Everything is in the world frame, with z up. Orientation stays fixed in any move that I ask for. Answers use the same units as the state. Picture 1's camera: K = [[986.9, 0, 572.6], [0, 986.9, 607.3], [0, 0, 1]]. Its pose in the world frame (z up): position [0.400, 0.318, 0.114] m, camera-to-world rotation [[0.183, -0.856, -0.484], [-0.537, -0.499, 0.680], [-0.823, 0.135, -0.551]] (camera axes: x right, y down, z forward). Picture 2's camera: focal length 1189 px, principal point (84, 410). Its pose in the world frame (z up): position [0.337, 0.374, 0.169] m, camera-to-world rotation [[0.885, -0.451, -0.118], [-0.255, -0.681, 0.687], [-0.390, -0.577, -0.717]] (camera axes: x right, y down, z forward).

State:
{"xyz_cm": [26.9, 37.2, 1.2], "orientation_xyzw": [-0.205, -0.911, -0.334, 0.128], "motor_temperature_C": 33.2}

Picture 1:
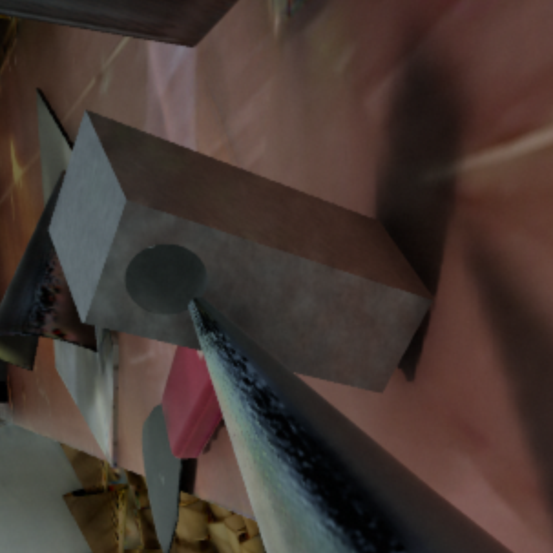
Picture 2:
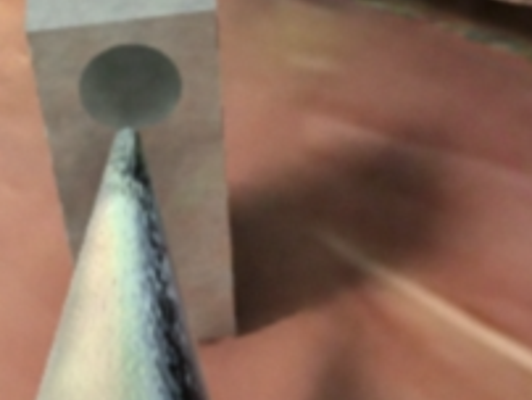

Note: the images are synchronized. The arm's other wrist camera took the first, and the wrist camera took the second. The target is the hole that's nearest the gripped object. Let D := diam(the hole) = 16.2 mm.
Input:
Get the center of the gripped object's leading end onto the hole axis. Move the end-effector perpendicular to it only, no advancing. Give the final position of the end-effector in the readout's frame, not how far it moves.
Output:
[27.1, 37.1, 1.7]
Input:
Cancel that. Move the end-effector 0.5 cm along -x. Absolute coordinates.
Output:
[26.4, 37.2, 1.2]
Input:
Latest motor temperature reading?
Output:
33.2 C
